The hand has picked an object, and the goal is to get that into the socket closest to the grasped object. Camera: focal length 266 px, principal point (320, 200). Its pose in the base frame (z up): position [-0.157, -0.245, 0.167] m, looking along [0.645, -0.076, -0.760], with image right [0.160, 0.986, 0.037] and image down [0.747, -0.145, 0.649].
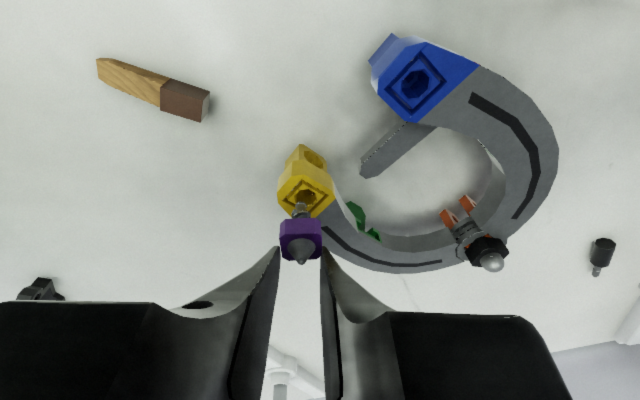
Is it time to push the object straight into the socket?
No. Move the object 0.003 m right and 0.003 m to the near side. Then guide it straight in.

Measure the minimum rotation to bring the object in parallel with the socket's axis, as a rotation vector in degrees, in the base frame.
[1, 0, 0]

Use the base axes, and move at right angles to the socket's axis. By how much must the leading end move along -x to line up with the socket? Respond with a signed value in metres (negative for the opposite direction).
0.002

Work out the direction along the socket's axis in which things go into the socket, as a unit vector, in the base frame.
[0.00, 0.00, -1.00]

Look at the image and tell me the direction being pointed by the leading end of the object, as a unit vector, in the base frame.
[0.00, -0.02, -1.00]

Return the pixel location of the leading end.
(301, 203)

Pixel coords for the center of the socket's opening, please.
(305, 198)

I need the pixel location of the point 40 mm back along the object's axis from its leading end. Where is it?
(301, 257)

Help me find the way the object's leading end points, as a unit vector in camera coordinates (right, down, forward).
[-0.06, -0.65, 0.76]

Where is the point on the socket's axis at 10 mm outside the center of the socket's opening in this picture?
(305, 209)

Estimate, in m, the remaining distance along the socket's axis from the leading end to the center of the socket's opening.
0.001 m

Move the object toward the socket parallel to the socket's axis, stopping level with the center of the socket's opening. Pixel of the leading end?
(301, 202)
